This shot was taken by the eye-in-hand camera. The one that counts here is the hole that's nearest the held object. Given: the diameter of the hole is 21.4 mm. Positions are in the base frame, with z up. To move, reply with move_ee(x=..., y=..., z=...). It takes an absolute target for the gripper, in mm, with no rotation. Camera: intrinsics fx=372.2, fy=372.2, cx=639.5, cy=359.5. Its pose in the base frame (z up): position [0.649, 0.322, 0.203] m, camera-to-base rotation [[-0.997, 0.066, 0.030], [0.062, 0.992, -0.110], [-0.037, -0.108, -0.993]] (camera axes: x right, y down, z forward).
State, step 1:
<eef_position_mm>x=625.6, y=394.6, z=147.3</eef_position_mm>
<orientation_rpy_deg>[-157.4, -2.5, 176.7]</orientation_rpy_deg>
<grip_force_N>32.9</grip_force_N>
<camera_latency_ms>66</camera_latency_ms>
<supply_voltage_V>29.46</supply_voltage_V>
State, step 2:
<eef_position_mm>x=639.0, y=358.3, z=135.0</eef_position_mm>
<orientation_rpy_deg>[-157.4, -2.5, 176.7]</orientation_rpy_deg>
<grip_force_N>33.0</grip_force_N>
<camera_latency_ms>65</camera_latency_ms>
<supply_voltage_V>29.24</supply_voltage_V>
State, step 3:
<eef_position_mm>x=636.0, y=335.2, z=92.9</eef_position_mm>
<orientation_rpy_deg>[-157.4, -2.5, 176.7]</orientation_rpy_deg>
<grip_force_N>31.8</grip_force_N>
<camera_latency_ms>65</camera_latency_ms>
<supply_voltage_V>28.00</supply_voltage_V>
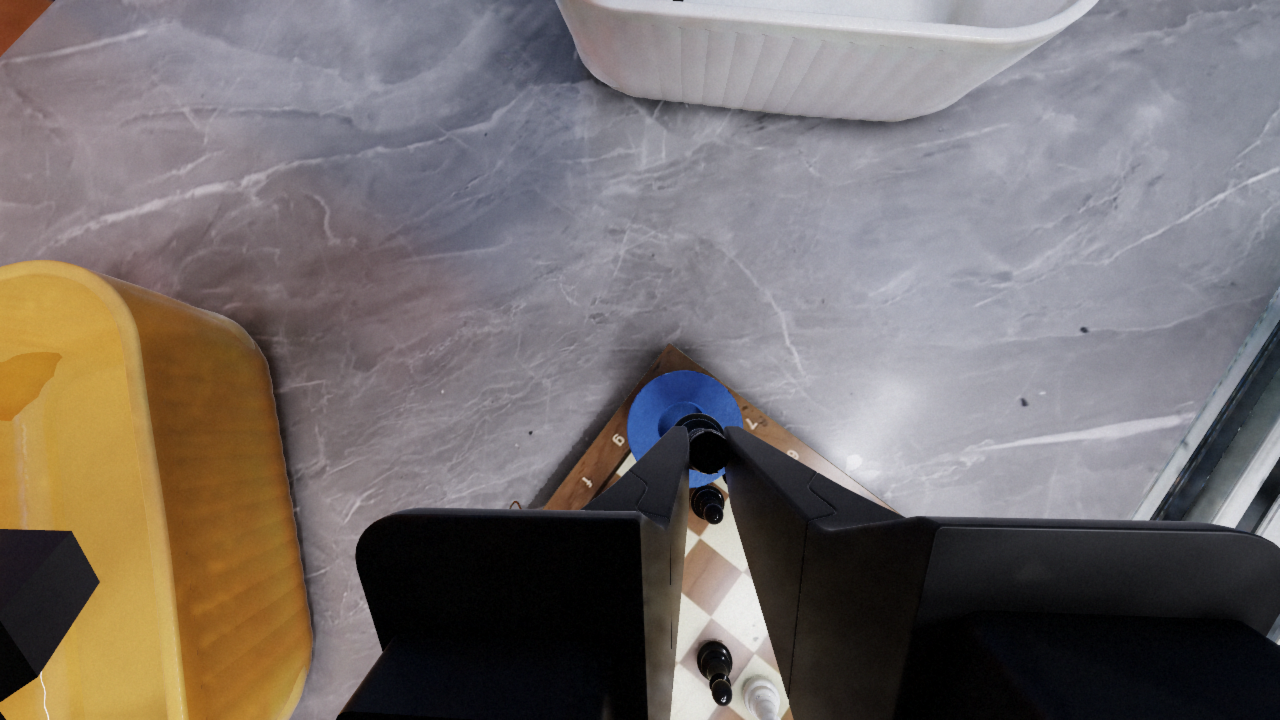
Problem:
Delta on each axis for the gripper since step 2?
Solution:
x=-3.0, y=-23.1, z=-42.1
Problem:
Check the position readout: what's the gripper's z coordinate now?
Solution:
92.9 mm
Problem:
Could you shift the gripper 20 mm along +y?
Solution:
move_ee(x=636.0, y=355.2, z=92.9)
